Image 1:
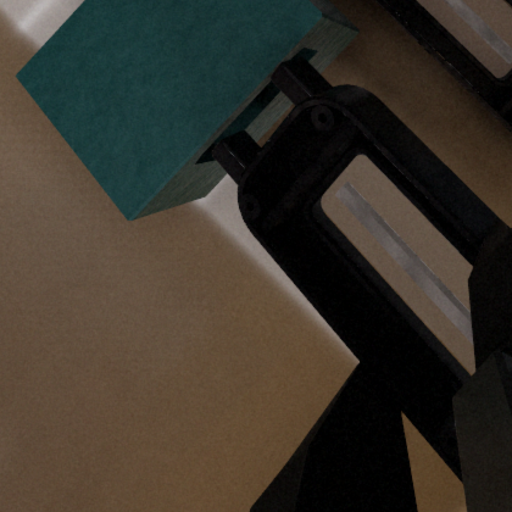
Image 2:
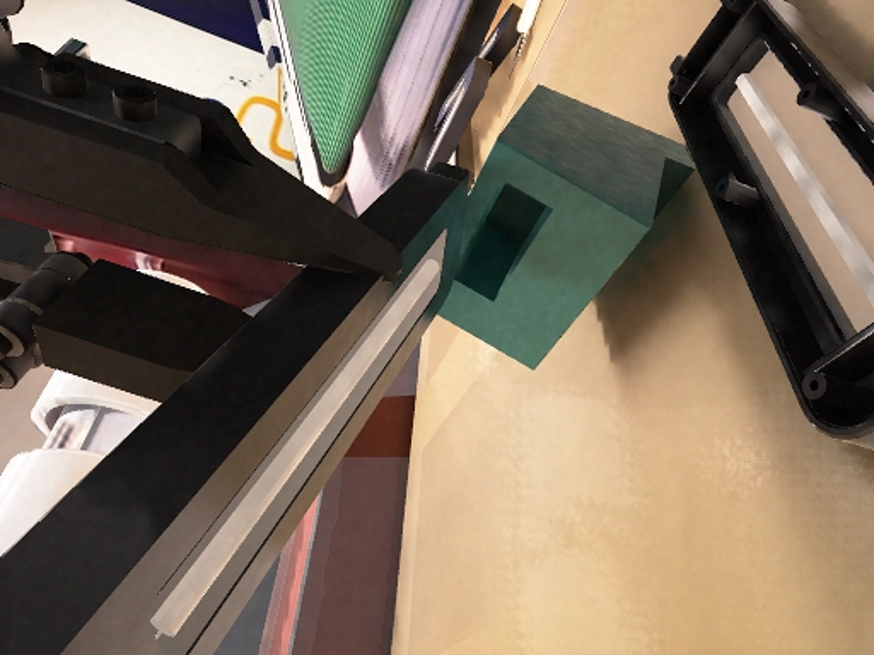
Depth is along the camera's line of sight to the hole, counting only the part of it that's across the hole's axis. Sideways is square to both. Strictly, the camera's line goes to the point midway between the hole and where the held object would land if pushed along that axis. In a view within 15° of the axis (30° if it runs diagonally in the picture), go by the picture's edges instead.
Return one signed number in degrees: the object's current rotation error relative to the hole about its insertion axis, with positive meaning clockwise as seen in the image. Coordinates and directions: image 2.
-16.5

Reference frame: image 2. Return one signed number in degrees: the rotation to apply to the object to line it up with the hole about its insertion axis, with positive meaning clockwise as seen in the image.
16.5

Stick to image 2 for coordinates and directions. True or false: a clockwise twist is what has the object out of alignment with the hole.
False

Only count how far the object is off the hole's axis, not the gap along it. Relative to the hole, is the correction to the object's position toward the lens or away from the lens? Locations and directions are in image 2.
Away from the lens

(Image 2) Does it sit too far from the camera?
No.

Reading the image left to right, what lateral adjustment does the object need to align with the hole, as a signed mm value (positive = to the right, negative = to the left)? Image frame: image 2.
+14.6 mm

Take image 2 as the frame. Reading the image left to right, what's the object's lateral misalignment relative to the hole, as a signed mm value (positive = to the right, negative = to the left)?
-14.6 mm

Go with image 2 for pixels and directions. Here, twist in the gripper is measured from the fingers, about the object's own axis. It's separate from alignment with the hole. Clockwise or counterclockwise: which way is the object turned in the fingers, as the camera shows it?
counterclockwise

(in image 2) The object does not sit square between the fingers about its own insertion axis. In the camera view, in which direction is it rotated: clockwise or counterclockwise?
Counterclockwise

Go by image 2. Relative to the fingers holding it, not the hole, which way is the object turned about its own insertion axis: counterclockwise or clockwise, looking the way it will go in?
Counterclockwise
